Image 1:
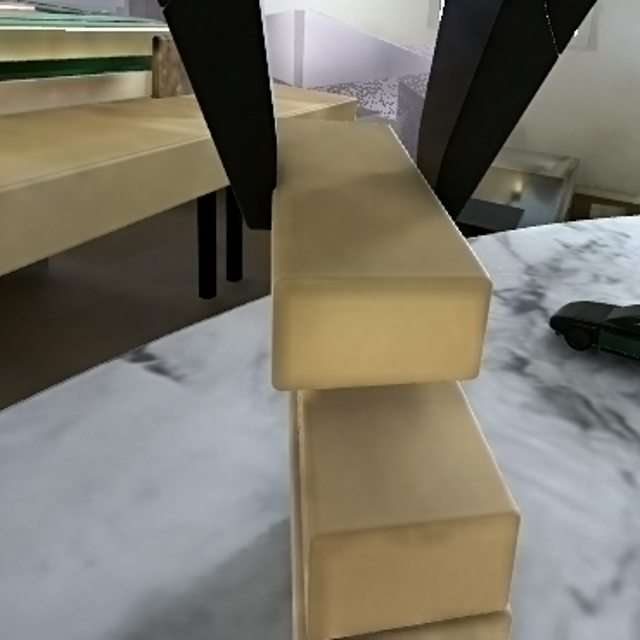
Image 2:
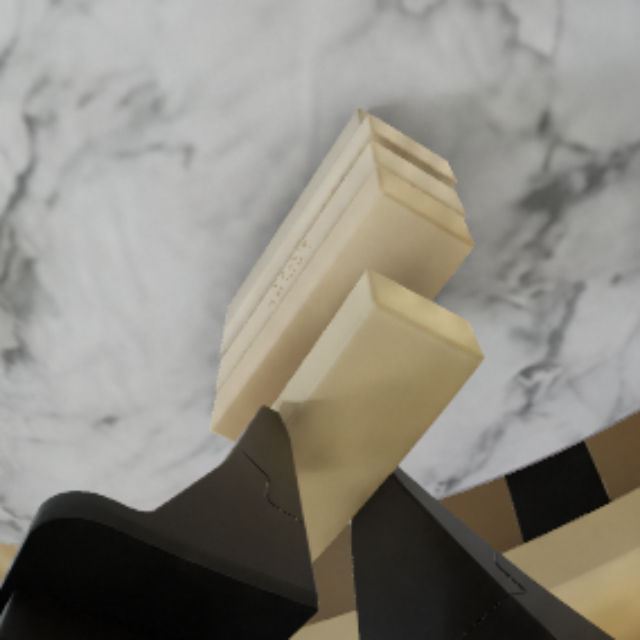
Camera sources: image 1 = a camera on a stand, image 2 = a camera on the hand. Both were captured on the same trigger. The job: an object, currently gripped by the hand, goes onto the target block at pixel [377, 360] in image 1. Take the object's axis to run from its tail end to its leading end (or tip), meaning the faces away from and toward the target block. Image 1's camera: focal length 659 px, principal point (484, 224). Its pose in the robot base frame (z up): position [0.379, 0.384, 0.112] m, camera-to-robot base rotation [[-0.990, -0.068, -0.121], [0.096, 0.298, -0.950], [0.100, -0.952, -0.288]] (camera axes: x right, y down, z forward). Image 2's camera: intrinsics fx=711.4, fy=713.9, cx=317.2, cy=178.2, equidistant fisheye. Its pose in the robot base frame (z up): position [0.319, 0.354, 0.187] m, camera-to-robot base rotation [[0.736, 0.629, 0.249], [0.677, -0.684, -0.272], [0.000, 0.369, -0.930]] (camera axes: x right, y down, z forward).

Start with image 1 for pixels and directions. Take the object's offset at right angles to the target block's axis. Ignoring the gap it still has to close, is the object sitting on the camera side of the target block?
No

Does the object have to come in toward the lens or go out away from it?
in

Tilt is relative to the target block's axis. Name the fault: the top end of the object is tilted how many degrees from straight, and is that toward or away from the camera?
4 degrees toward the camera

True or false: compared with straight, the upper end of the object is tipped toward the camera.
True

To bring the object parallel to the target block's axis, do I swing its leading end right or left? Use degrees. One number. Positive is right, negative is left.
1
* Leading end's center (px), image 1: (347, 255)
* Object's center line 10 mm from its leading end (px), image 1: (351, 198)
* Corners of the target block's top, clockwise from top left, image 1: (294, 274), (411, 272), (527, 514), (306, 543)
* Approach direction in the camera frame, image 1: [-0.10, 0.95, 0.29]
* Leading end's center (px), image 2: (319, 432)
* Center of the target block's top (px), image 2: (332, 348)
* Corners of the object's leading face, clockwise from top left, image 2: (367, 265), (471, 320), (282, 554), (190, 517)
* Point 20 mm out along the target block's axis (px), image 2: (334, 407)
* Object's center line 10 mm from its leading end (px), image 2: (321, 462)
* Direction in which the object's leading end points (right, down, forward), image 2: [-0.03, -0.30, 0.95]
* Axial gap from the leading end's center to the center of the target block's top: 13 mm
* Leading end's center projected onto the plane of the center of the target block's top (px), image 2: (319, 393)
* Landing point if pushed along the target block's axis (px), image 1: (344, 327)
